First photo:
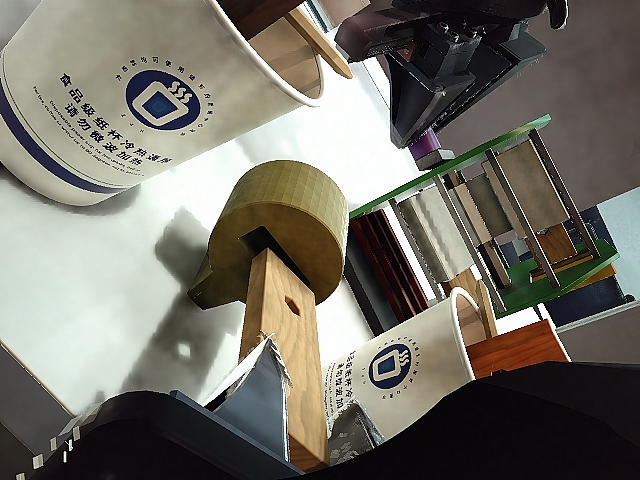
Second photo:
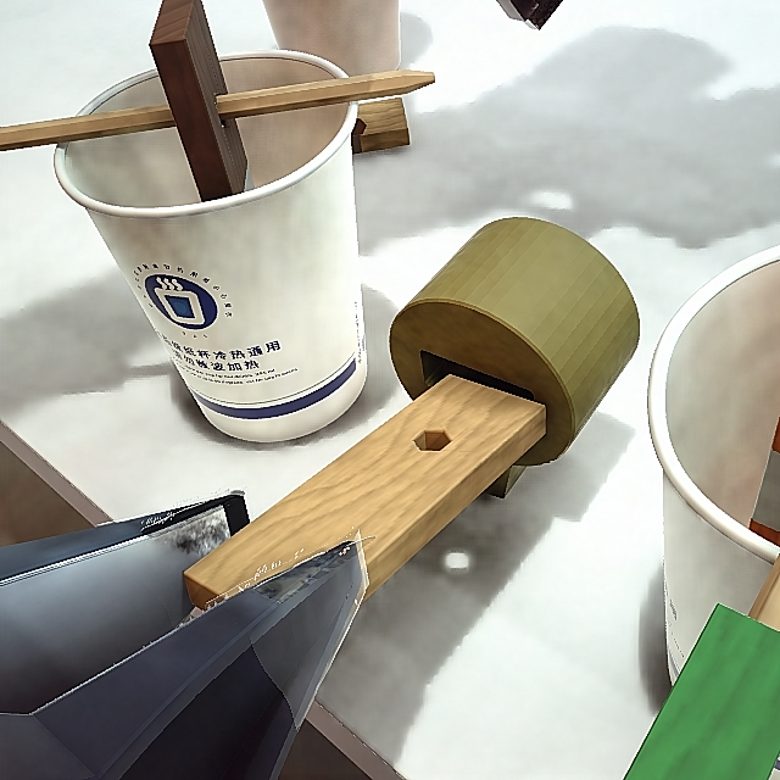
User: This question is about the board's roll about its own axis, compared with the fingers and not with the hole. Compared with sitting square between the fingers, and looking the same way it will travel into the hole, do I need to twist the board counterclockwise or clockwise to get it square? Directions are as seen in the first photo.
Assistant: counterclockwise

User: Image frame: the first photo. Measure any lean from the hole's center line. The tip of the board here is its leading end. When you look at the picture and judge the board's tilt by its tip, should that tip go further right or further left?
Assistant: The tip should go further right.

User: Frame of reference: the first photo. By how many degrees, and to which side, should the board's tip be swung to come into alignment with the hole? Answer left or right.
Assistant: 6.1 degrees, right

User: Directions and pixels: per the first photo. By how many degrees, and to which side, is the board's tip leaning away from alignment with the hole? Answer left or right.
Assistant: 6.1 degrees, left

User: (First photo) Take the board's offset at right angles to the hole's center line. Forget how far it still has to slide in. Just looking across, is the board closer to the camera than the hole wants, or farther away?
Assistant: farther away

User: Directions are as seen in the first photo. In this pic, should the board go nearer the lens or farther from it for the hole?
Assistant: Nearer

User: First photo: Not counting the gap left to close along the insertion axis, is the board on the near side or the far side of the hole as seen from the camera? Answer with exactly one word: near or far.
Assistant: far

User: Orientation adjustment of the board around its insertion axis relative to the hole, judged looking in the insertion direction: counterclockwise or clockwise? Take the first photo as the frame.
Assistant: clockwise

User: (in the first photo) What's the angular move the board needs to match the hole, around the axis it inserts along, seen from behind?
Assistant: 6.0 degrees clockwise

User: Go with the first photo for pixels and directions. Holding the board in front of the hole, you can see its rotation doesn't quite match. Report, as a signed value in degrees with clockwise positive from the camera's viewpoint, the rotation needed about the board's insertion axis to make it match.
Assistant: +6.0 degrees

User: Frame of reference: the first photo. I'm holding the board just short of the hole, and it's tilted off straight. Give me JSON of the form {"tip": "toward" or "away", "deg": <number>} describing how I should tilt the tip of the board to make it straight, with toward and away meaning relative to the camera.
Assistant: {"tip": "toward", "deg": 11.6}

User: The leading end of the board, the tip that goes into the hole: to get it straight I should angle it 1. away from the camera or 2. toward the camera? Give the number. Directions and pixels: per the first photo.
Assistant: 2

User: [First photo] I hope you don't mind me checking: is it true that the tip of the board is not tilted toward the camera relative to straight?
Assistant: Yes

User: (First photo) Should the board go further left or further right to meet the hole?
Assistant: left

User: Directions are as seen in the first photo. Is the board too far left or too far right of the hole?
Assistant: right

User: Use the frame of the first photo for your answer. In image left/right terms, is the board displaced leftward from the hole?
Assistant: No
